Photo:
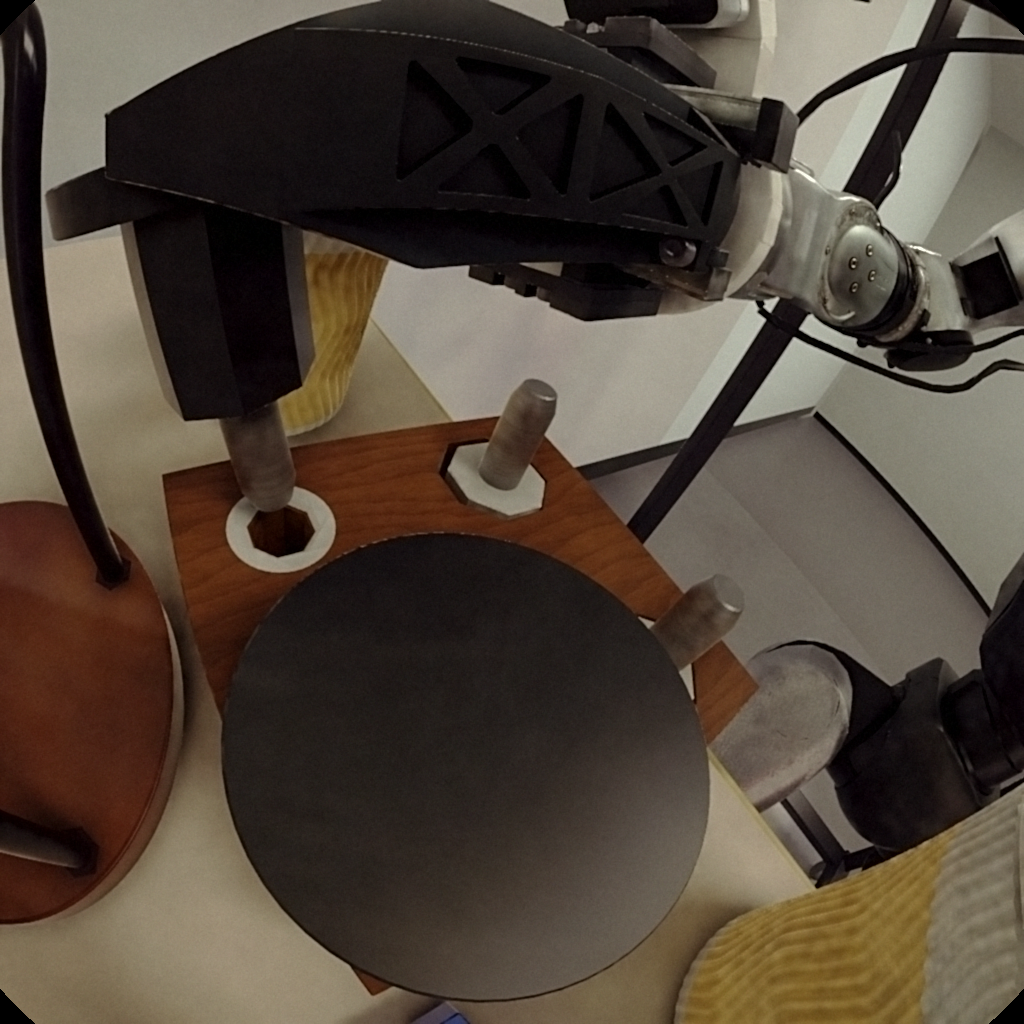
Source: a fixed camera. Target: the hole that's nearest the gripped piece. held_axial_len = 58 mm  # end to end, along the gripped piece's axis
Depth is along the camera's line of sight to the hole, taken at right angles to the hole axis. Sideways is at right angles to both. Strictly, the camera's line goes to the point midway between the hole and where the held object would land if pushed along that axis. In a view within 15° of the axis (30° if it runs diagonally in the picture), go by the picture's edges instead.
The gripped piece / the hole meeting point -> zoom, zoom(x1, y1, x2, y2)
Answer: zoom(110, 280, 450, 620)
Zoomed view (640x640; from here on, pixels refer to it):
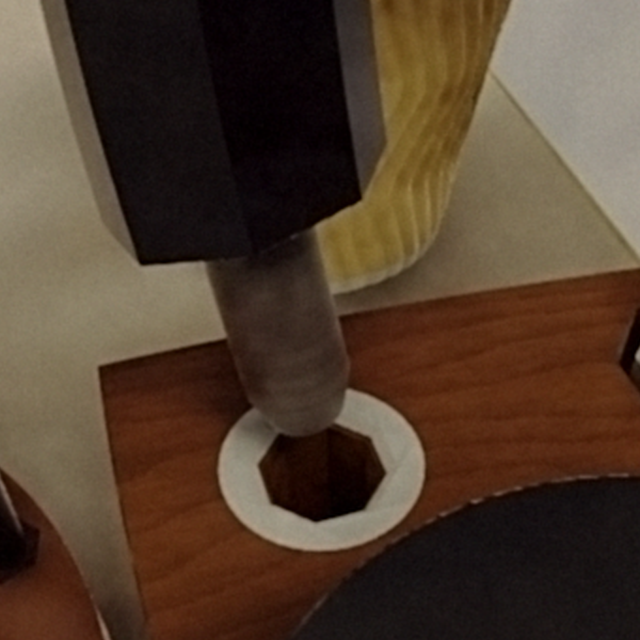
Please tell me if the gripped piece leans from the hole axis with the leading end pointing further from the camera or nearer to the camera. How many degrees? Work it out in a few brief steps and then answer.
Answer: If it were straight, the gripped piece would be seen about 44° from end-on
It's seen about 50° from end-on
Its top leans 50 - 44 = 6° further from the camera, so its leading end points nearer to the camera
Answer: nearer, 6°
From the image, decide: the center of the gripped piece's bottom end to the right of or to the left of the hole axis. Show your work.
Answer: Leading end at (308, 410), hole at (321, 462)
Gap along the axis ≈ 3.9 mm
Pushed straight in, it lands at (308, 438)
Its miss has a component of 11.9 px to the left
Scale that way ≈ 10.14 px/mm
Offset = 11.9 / 10.14 = 1.2 mm
Answer: left
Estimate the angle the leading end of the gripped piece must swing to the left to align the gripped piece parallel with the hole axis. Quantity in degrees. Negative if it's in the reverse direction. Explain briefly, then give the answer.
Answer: Leading end at (308, 410)
30 mm back along its center line: (228, 115)
If it were straight, that would be at (316, 123)
The difference has a component of 89.8 px to the left
At about 13.08 px/mm, that's 89.8 / 13.08 = 6.9 mm
Its top leans asin(6.9 / 30) = 13° that way, so its leading end points to the right
Answer: 13
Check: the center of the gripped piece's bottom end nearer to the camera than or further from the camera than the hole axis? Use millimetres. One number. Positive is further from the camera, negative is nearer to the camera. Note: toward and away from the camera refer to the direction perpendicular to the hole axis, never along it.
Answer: 3.1
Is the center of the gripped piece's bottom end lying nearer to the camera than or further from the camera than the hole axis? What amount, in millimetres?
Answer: further, 3.1 mm
